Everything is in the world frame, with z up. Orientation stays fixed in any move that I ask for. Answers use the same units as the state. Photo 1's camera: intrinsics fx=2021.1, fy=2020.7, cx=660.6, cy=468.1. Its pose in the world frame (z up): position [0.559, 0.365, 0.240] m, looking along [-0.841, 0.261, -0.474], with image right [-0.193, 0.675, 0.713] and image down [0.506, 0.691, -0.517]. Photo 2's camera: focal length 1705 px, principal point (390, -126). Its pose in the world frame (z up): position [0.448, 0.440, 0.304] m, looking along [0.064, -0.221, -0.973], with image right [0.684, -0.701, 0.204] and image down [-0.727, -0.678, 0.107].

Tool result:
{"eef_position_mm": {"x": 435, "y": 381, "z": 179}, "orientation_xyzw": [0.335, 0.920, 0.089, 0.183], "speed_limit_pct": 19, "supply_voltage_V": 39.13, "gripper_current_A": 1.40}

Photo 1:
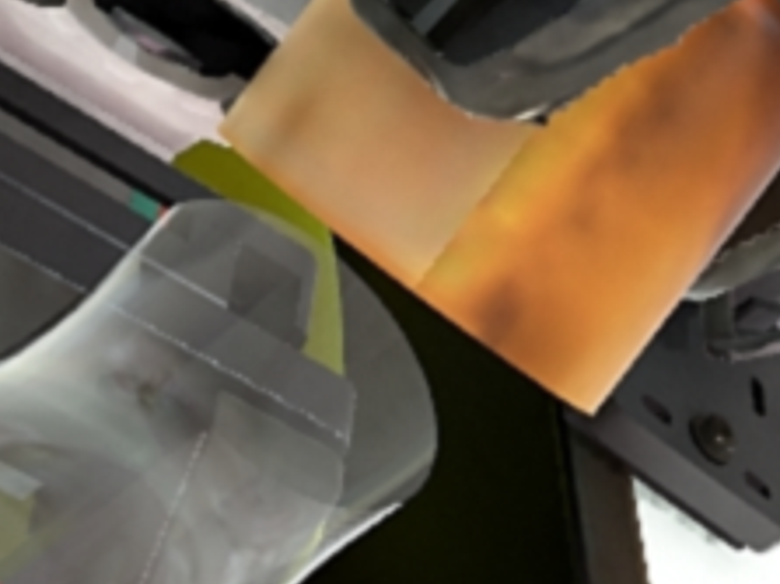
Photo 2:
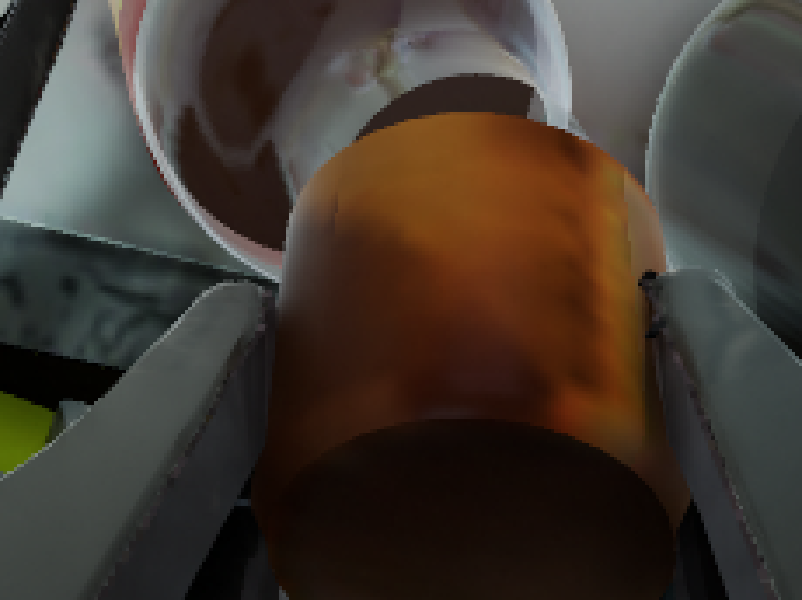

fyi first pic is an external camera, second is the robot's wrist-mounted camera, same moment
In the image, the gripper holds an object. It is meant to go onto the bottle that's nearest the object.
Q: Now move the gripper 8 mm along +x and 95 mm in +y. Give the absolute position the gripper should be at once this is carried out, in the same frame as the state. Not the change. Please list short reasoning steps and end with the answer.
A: Now at {"x": 435, "y": 381, "z": 179}
Move by {"x": 8, "y": 95, "z": 0}
x: 435 + 8 = 443
y: 381 + 95 = 476
z: 179 + 0 = 179
=> {"x": 443, "y": 476, "z": 179}
